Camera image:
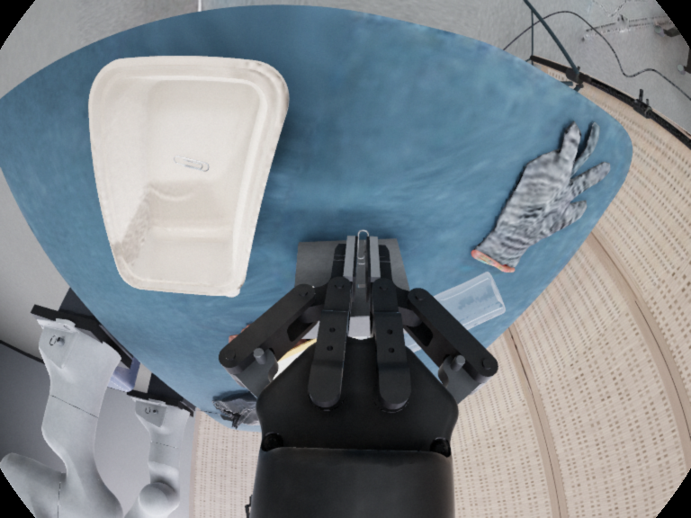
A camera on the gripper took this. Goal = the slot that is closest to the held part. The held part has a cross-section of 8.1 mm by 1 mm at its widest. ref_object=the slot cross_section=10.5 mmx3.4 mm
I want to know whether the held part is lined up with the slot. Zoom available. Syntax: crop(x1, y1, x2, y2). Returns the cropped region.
crop(300, 220, 400, 320)
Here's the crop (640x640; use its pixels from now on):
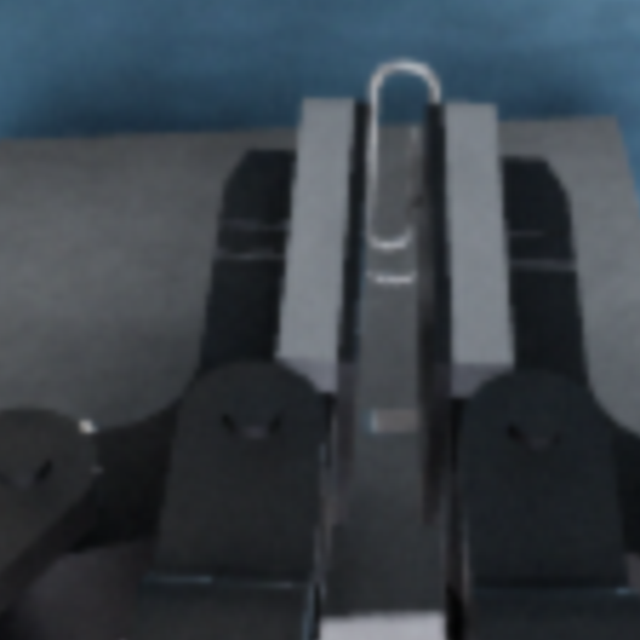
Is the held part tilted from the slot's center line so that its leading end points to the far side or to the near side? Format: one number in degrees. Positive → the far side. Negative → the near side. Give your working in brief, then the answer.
If it were straight, the held part would be seen about 42° from end-on
It's seen about 45° from end-on
Its tail end leans 45 - 42 = 3° to the far side, so its leading end points to the near side
Answer: -3
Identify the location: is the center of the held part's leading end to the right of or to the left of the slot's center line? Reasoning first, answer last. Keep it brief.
Leading end at (389, 282), slot at (415, 419)
Gap along the axis ≈ 26.2 mm
Pushed straight in, it lands at (380, 430)
Its miss has a component of 33.3 px left
Scale that way ≈ 8.32 px/mm
Offset = 33.3 / 8.32 = 4.0 mm
Answer: left
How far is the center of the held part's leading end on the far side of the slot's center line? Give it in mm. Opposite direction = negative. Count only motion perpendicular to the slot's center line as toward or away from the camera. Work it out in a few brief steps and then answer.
Leading end at (389, 282), slot at (415, 419)
Gap along the axis ≈ 26.2 mm
Pushed straight in, it lands at (380, 430)
Its miss has a component of 13.0 px to the near side
Scale that way ≈ 6.64 px/mm
Offset = 13.0 / 6.64 = 2.0 mm
Answer: -2.0
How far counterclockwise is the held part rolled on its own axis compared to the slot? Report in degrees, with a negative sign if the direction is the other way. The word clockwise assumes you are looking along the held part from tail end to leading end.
-7
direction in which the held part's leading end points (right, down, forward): [0.00, 0.72, 0.69]
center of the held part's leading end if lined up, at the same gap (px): (426, 271)
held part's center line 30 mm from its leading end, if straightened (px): (400, 71)
